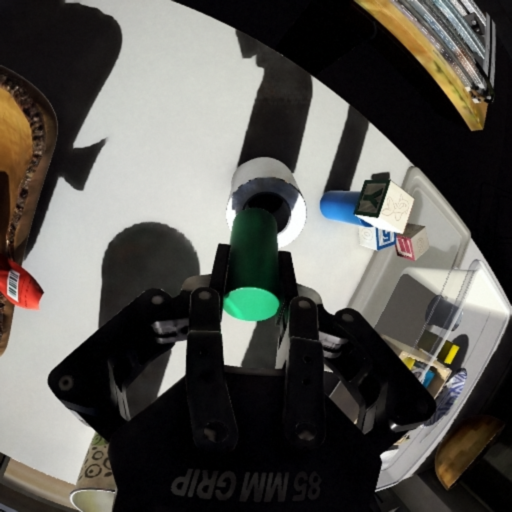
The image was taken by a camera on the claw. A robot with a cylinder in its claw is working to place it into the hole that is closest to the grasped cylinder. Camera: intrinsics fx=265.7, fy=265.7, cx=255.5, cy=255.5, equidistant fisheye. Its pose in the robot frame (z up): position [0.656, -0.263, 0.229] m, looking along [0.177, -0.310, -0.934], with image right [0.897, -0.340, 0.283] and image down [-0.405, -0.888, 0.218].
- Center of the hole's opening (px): (266, 216)
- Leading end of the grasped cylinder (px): (254, 226)
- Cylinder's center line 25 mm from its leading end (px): (253, 253)
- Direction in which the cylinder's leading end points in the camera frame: [0.03, -0.70, 0.71]
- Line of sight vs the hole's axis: 25°
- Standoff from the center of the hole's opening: 5.7 mm
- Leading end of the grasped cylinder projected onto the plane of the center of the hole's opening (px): (254, 222)
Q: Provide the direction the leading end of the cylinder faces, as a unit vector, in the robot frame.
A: [0.44, 0.39, -0.81]
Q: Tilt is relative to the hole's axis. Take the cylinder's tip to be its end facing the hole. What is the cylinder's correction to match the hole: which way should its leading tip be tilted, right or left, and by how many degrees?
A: Left, 3 degrees
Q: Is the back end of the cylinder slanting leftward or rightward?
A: It slants leftward.
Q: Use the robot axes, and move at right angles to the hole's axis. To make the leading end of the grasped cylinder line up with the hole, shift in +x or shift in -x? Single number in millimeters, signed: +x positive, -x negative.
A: +8.0
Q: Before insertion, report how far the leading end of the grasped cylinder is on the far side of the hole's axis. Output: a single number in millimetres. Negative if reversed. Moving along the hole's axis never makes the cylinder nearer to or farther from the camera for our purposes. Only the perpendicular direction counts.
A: +4.3
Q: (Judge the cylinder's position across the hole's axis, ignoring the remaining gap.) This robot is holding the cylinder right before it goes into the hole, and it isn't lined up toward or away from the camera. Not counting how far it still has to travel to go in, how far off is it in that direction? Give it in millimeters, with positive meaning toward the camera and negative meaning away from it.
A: -4.3 mm
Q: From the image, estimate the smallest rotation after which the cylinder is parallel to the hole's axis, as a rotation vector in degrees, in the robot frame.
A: [-10, 6, -2]
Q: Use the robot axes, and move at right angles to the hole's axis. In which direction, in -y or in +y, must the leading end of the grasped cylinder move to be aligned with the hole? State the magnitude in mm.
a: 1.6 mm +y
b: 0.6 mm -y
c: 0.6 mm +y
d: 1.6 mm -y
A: a
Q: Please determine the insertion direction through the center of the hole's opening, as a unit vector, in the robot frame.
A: [0.37, 0.23, -0.90]
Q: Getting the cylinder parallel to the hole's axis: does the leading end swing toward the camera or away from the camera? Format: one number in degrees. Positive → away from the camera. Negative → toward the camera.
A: +11
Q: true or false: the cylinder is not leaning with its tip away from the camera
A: true
